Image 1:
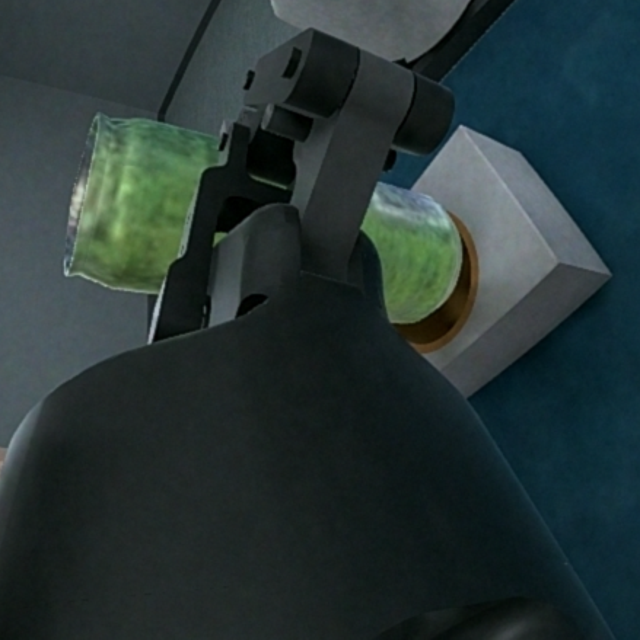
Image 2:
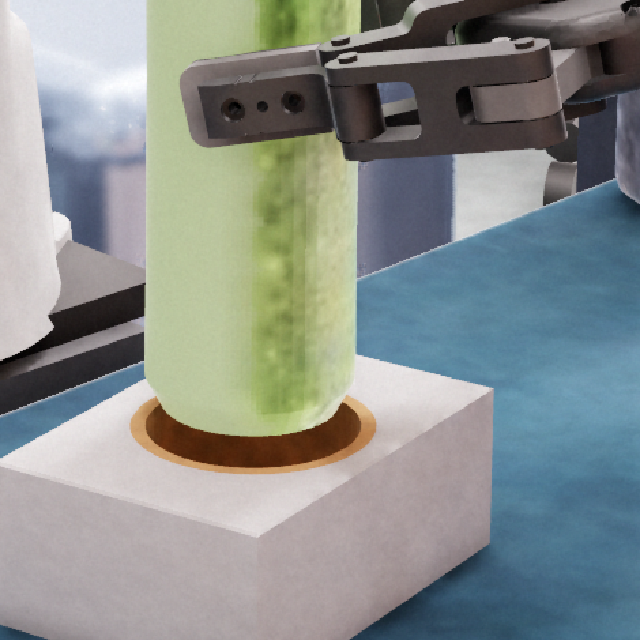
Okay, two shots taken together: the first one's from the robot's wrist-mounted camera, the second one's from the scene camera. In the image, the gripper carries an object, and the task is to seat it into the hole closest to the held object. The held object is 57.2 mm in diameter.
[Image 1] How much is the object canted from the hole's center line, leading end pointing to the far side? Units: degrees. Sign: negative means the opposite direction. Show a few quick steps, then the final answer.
If it were straight, the object would be seen about 47° from end-on
It's seen about 46° from end-on
Its tail end leans 47 - 46 = 1° to the near side, so its leading end points to the far side
Answer: 1
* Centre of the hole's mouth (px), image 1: [423, 280]
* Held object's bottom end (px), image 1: [422, 261]
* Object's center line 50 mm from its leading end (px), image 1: [331, 243]
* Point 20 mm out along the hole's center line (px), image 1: [389, 275]
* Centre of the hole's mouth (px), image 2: [253, 424]
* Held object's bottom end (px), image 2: [249, 403]
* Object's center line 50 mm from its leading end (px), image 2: [252, 230]
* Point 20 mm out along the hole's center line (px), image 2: [253, 355]
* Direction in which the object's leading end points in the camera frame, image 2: [0.00, 0.92, 0.38]
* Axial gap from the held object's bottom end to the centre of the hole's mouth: 2.6 mm
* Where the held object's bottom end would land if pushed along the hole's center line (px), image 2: [249, 412]
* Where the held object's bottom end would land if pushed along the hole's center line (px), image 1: [427, 261]
